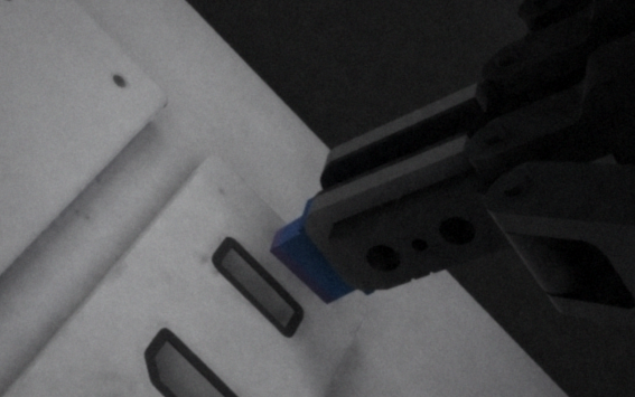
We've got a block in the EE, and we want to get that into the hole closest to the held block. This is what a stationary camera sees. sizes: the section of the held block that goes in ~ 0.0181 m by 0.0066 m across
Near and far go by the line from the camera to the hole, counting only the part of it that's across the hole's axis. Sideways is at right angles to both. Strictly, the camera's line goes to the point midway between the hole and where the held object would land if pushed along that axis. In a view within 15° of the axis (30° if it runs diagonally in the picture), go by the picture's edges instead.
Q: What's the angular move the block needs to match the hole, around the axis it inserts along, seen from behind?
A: 11.5 degrees clockwise

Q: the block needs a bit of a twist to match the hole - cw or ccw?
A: cw

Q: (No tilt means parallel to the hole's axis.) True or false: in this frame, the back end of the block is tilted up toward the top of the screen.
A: False

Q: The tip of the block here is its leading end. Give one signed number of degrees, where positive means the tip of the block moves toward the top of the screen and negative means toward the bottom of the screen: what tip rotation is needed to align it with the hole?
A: -6.8

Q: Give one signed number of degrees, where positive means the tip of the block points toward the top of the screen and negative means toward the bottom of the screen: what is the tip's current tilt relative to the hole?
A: 6.8

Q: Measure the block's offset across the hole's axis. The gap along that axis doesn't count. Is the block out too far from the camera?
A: Yes

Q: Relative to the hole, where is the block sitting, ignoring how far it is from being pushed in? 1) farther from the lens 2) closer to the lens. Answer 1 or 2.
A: 1
